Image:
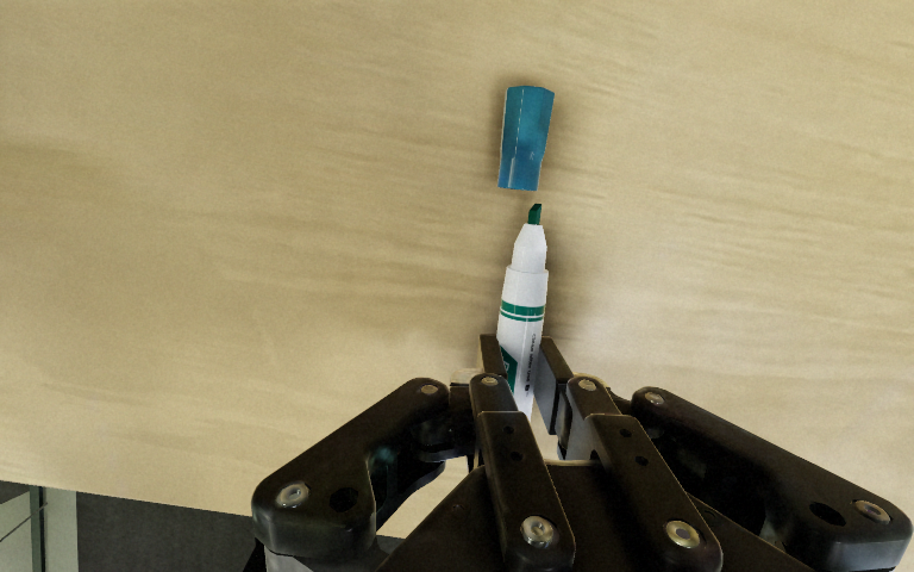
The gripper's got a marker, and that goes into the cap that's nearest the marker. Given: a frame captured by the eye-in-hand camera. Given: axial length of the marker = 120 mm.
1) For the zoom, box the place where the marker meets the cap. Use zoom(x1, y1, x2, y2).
zoom(450, 140, 600, 290)
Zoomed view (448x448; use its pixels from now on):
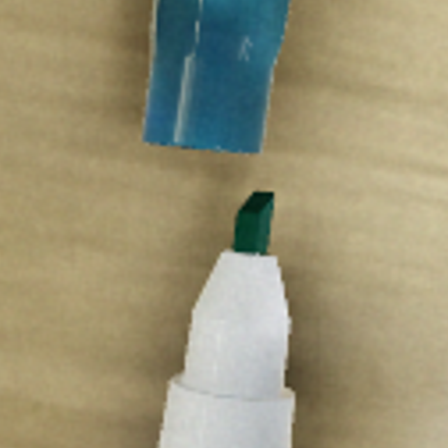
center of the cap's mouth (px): (201, 149)
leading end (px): (260, 191)
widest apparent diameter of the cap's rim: 108 px
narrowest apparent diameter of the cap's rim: 2 px
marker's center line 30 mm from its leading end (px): (229, 426)
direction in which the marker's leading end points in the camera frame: [0.09, -0.97, -0.25]
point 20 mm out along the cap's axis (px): (180, 312)
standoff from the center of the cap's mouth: 4.3 mm
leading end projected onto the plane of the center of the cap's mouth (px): (265, 155)
